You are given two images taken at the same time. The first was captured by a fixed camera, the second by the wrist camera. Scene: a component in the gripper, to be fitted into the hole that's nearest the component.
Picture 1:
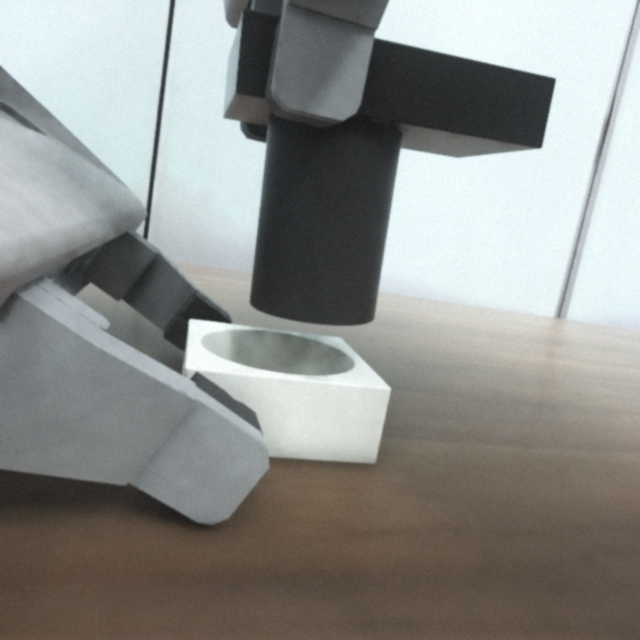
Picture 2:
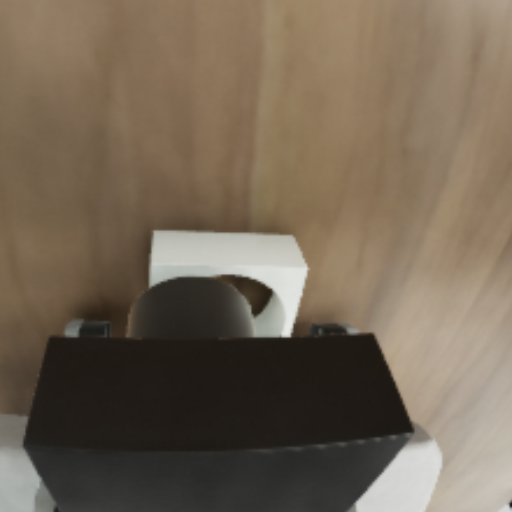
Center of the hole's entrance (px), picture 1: (278, 349)
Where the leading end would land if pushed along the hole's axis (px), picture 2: (189, 301)
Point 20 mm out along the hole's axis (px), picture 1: (291, 275)
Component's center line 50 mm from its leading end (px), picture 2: (198, 483)

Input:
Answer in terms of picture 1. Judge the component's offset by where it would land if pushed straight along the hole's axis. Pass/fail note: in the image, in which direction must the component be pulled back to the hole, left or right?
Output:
Left

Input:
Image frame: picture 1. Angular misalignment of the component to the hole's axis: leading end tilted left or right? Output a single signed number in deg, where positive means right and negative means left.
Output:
2.6

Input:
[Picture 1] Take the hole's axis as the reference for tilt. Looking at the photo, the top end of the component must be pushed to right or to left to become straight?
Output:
right
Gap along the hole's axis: 10 mm
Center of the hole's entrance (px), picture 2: (223, 325)
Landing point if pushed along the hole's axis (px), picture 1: (306, 342)
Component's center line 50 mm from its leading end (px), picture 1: (335, 129)
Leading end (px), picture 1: (312, 310)

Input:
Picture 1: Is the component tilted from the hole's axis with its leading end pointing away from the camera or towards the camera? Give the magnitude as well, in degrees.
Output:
Away, 1.0°

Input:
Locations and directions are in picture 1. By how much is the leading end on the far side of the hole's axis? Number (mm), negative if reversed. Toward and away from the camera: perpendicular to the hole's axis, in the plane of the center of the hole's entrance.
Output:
13

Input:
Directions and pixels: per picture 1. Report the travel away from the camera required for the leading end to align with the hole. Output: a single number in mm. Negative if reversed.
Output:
-13
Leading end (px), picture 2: (190, 322)
